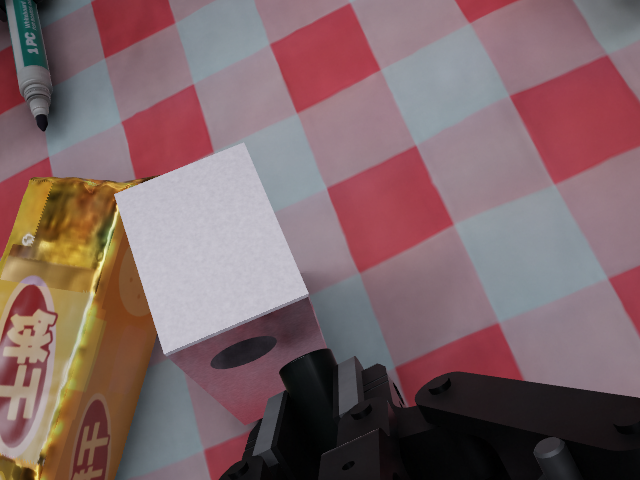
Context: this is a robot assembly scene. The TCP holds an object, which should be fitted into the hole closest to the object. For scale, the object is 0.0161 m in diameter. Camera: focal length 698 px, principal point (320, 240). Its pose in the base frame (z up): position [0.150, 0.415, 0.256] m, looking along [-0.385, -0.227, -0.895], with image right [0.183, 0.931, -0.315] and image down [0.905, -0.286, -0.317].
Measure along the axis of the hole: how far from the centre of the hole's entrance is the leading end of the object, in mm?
6.2 mm
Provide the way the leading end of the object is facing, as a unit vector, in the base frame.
[-0.97, -0.21, 0.08]
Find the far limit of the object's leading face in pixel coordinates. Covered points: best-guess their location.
(306, 366)
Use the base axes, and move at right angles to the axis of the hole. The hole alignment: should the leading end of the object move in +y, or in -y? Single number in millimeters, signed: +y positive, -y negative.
-11.8
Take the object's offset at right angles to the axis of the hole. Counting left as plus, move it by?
14.9 mm
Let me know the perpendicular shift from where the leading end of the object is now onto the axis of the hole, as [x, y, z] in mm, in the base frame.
[2.5, -11.8, 11.6]
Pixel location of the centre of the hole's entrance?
(244, 353)
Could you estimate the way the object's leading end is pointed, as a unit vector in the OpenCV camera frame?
[-0.40, -0.85, 0.35]
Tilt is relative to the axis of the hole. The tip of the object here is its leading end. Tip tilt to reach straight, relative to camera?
4° away from the camera.
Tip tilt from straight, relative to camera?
4° toward the camera.
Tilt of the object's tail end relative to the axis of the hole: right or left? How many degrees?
Right, 1°
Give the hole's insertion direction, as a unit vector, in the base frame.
[-0.98, -0.21, 0.00]
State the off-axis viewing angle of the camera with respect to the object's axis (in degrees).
78°
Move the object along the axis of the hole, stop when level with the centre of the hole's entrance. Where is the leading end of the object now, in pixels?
(297, 341)
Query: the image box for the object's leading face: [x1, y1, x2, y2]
[278, 347, 331, 373]
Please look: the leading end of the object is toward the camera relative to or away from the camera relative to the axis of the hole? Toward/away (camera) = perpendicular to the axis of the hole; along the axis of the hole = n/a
Away
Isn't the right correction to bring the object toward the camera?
Yes
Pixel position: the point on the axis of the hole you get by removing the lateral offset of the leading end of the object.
(251, 373)
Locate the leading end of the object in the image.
(305, 360)
